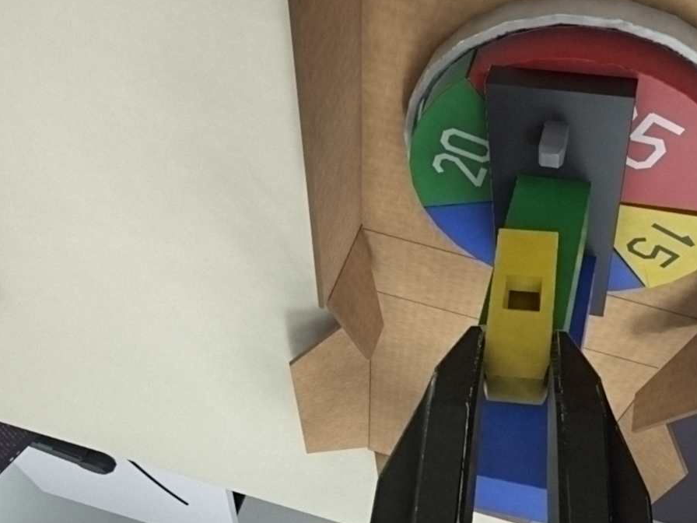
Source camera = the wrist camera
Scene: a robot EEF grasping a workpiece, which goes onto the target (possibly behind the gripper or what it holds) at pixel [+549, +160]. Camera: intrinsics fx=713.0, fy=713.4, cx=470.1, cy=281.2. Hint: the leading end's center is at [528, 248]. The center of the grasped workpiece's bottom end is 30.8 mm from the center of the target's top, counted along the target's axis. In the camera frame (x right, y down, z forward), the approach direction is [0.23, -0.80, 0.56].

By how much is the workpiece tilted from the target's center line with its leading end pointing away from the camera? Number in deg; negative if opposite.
1
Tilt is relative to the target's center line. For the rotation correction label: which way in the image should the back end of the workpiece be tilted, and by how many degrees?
Left, 6°
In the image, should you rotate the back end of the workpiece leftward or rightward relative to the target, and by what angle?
Leftward, 6°
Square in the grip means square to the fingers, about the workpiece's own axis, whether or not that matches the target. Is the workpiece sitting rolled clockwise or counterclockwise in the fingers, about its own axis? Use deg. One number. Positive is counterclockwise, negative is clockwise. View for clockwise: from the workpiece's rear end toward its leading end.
1
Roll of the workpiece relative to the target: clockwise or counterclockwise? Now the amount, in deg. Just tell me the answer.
clockwise, 2°
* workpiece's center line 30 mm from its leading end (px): [517, 354]
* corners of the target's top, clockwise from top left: [538, 151], [560, 154], [559, 169], [538, 167]
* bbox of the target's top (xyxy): [538, 151, 560, 169]
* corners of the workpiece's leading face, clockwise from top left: [499, 227], [558, 231], [555, 267], [499, 263]
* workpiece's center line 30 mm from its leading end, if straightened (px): [502, 353]
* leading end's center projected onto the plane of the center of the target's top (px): [549, 159]
